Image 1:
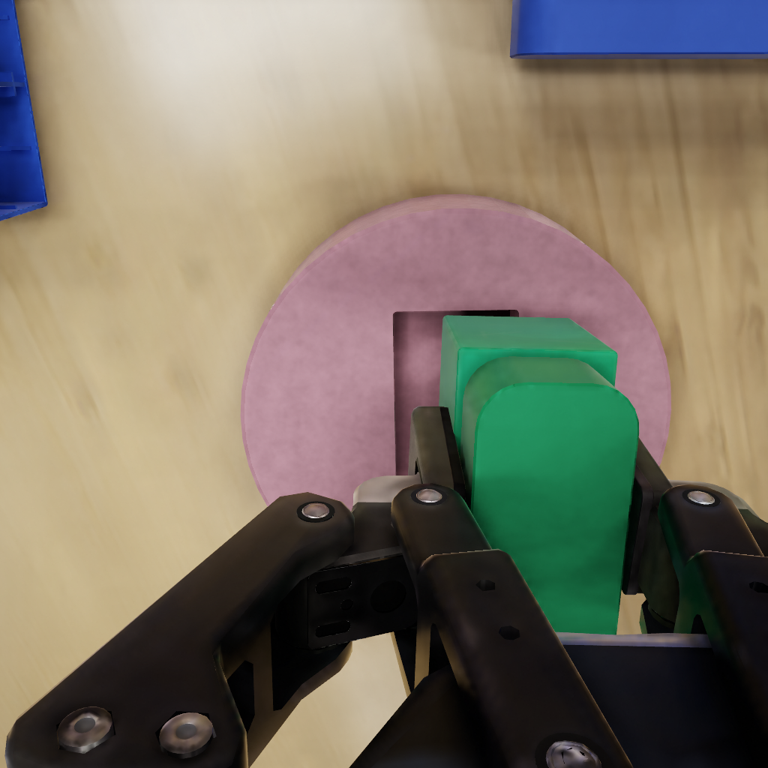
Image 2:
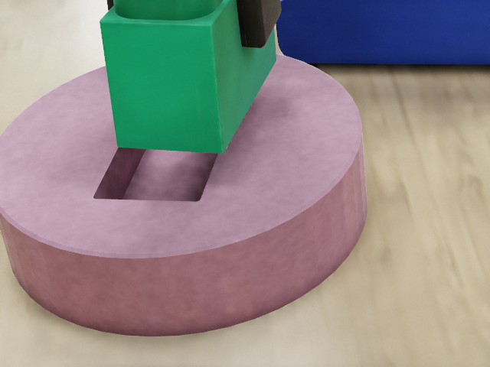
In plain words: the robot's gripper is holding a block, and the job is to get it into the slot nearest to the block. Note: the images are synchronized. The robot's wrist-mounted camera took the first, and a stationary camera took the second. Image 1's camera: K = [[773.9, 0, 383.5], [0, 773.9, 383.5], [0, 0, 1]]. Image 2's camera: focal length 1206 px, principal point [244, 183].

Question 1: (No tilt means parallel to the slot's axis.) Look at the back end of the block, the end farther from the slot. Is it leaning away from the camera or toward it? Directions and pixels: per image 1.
Toward it

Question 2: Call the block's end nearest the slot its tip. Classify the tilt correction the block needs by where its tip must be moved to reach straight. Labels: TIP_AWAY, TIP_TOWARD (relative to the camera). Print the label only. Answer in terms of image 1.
TIP_TOWARD

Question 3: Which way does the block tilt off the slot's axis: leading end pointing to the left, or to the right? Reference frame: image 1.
Left

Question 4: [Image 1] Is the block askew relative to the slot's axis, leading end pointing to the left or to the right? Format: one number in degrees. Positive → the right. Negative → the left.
-2.6

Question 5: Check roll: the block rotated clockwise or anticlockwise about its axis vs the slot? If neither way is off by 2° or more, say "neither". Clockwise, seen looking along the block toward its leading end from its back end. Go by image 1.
Clockwise

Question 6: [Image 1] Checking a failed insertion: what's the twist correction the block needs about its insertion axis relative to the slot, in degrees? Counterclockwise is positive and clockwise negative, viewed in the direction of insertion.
2.6°
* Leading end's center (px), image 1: [499, 441]
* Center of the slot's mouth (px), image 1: [454, 426]
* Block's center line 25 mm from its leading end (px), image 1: [516, 478]
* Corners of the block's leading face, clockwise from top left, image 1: [442, 315], [572, 318], [551, 557], [432, 554]
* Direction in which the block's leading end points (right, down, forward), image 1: [0.00, -0.25, 0.97]
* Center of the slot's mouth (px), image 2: [173, 138]
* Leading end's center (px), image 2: [201, 101]
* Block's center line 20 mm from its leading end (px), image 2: [195, 38]
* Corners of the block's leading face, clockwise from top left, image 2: [183, 56], [277, 59], [223, 154], [115, 147]
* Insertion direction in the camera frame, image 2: [0.12, 0.81, 0.57]
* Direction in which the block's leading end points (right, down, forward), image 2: [0.07, 0.87, 0.49]
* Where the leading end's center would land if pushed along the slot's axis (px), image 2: [207, 136]
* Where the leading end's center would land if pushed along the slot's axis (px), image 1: [493, 421]
